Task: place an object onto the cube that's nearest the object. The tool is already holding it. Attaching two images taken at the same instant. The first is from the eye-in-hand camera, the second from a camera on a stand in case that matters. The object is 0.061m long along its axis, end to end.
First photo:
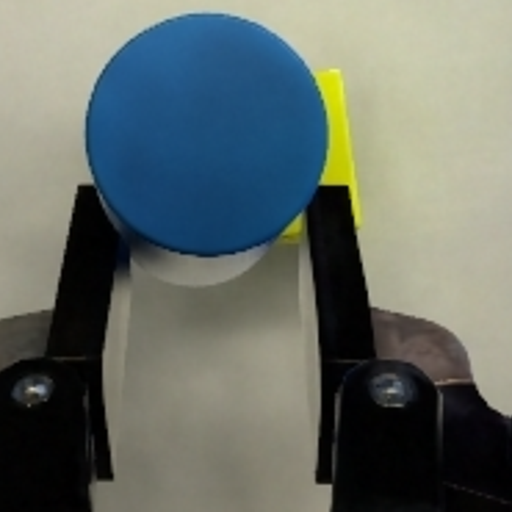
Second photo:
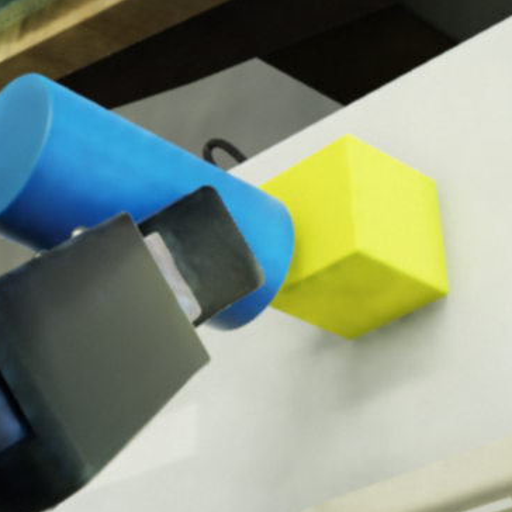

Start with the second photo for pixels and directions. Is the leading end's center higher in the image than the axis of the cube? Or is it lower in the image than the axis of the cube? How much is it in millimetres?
lower, 13.5 mm
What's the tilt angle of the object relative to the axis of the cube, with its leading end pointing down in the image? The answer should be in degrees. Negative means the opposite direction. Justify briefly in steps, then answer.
Leading end at (243, 263)
50 mm back along its center line: (50, 170)
If it were straight, that would be at (49, 176)
The difference has a component of 5.1 px up in the image
At about 5.36 px/mm, that's 5.1 / 5.36 = 1.0 mm
Its rear end leans asin(1.0 / 50) = 1° that way, so its leading end points down in the image
Final answer: 1
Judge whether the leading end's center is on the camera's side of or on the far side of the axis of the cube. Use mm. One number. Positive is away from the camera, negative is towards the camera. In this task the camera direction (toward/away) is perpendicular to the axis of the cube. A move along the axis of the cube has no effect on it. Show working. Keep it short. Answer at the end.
Leading end at (243, 263), cube at (301, 217)
Gap along the axis ≈ 3.0 mm
Pushed straight on, it lands at (254, 268)
Its miss has a component of 21.2 px away from the camera
Scale that way ≈ 3.02 px/mm
Offset = 21.2 / 3.02 = 7.0 mm
Final answer: 7.0
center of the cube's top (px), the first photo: (272, 155)
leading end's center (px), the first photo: (195, 194)
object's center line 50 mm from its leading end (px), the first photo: (208, 147)
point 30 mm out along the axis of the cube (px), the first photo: (291, 129)
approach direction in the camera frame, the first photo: [-0.04, 0.28, 0.96]
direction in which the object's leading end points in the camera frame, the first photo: [-0.04, 0.31, 0.95]
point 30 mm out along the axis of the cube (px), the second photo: (191, 163)
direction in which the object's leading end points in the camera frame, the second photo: [0.76, 0.34, 0.56]
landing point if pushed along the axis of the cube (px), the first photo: (194, 196)
